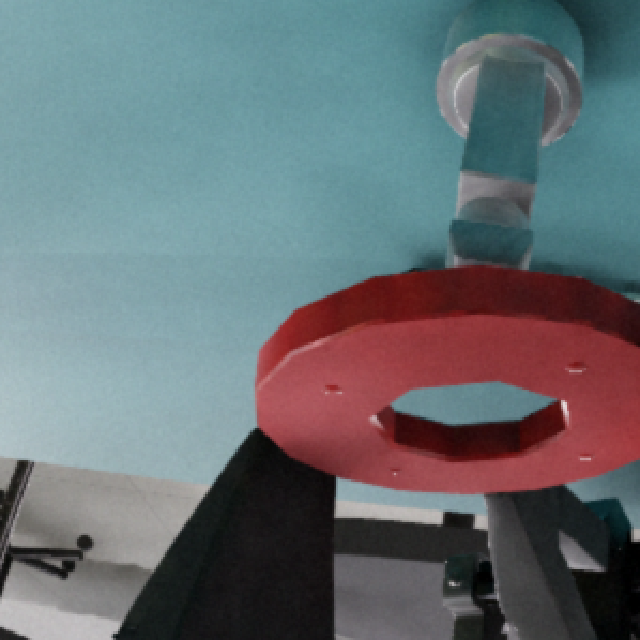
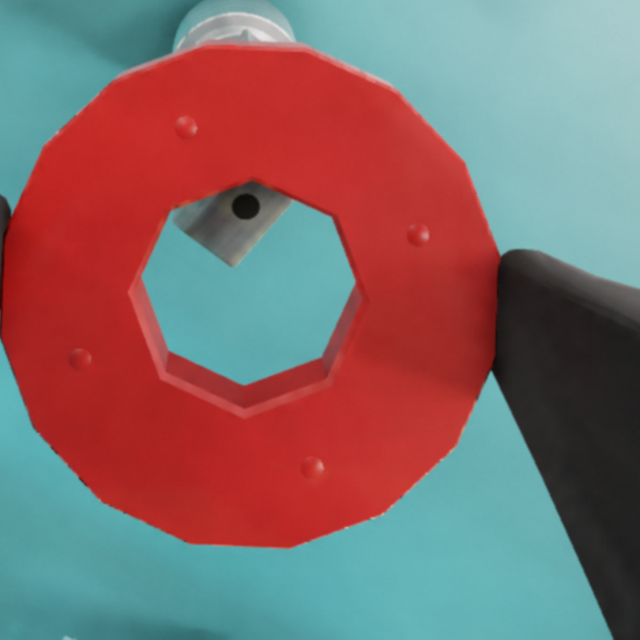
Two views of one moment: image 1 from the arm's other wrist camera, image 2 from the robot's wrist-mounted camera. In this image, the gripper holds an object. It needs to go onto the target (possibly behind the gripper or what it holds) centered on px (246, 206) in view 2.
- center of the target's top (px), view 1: (481, 299)
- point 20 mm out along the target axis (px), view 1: (461, 455)
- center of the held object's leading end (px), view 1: (471, 383)
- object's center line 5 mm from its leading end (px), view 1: (472, 428)
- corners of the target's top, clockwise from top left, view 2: (259, 140), (314, 184), (233, 271), (178, 229)
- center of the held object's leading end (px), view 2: (247, 273)
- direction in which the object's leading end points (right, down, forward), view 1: [-0.02, -0.92, 0.39]
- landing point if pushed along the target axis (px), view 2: (243, 208)
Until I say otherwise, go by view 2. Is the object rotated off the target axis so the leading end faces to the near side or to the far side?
far side
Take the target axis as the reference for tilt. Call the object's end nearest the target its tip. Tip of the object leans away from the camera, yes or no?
Yes
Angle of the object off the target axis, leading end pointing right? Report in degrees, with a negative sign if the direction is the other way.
0
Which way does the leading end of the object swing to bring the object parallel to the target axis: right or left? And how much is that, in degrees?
0 degrees
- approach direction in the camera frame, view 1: [0.09, -0.85, 0.52]
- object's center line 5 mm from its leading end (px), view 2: (248, 298)
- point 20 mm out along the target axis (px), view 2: (254, 331)
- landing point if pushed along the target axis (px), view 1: (482, 297)
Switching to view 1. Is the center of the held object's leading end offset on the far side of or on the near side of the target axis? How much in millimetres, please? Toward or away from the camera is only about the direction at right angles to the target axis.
0.4 mm to the near side
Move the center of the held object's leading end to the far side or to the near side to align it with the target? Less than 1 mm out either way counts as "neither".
neither
